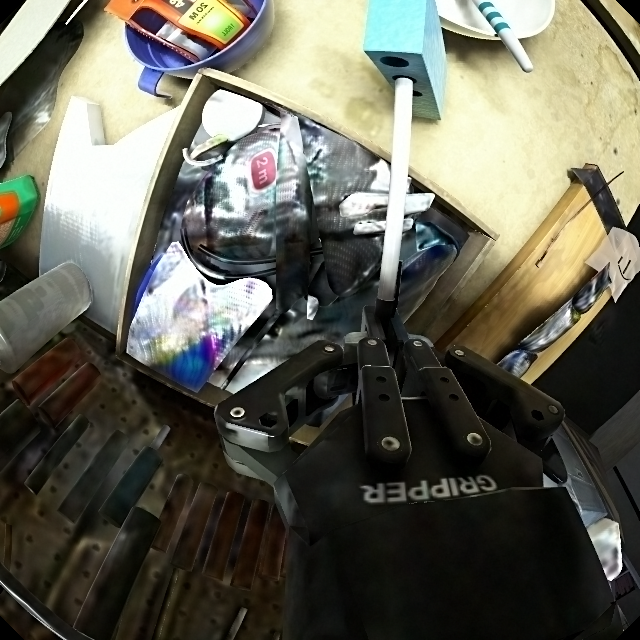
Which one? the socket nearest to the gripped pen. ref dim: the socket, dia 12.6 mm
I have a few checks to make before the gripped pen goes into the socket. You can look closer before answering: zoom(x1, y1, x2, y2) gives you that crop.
zoom(350, 60, 450, 160)
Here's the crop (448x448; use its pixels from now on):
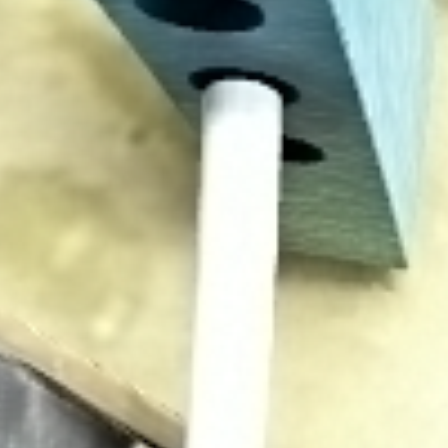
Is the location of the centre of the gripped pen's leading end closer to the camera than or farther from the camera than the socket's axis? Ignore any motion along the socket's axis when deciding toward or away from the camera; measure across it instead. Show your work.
Leading end at x=242, y=93, socket at x=244, y=87
Gap along the axis ≈ 1.9 mm
Pushed straight in, it lands at x=244, y=77
Its miss has a component of 9.5 px closer to the camera
Scale that way ≈ 2.7 px/mm
Offset = 9.5 / 2.7 = 3.5 mm
=> closer
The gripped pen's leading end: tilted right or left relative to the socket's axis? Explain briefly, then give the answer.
Leading end at x=242, y=93
30 mm back along its center line: x=230, y=338
If it were straight, that would be at x=210, y=340
The difference has a component of 20.0 px right
At about 9.43 px/mm, that's 20.0 / 9.43 = 2.1 mm
Its tail end leans asin(2.1 / 30) = 4° that way, so its leading end points left
=> left
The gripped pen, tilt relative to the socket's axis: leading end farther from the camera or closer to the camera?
farther
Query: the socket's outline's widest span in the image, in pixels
115 px
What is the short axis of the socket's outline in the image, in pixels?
33 px
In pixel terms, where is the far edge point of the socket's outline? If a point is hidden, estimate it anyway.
x=242, y=103
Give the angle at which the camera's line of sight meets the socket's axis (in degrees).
71°
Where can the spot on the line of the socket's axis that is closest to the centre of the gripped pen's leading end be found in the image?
x=242, y=102
